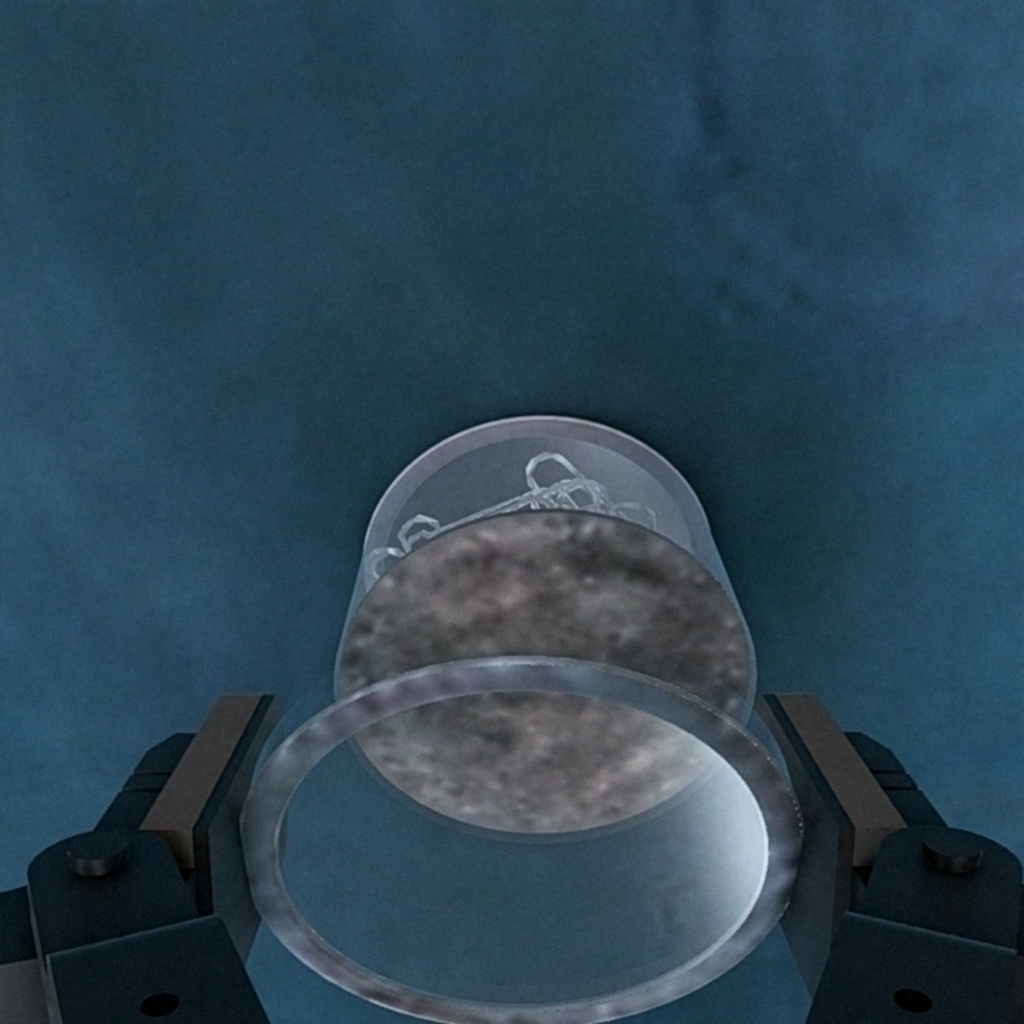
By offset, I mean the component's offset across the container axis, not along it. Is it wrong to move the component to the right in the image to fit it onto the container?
No
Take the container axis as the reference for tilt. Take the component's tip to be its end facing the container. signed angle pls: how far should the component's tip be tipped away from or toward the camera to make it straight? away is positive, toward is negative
+4°
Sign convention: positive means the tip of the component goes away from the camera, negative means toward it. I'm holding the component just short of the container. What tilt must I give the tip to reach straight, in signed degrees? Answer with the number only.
4
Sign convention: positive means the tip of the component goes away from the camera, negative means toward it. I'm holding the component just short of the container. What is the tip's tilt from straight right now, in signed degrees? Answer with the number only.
-4
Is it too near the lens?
Yes
